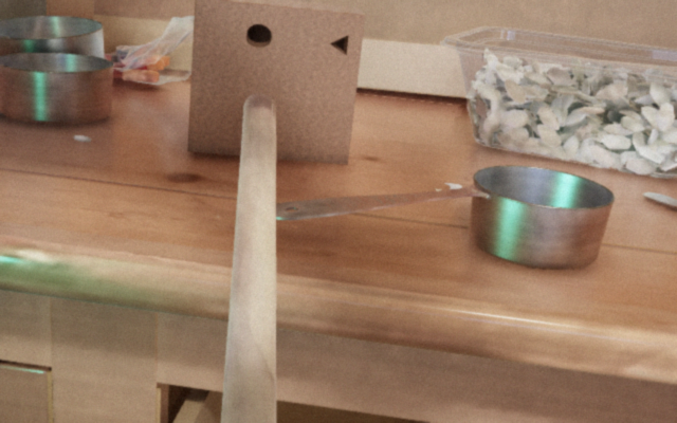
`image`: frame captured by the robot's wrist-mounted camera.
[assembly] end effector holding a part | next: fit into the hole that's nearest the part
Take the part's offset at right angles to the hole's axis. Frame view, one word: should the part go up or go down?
up

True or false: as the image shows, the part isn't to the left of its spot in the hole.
True

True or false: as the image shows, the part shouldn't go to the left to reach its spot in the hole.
False

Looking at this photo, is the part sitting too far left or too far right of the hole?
It's sitting too far right.

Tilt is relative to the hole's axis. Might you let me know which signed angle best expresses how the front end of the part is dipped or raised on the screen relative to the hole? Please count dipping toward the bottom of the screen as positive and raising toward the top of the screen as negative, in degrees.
-16.7°

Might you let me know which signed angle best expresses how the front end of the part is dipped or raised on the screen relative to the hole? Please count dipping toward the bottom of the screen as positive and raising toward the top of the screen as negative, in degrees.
-16.7°

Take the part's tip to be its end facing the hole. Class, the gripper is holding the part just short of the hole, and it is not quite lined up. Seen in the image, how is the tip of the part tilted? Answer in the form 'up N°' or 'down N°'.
up 16.7°
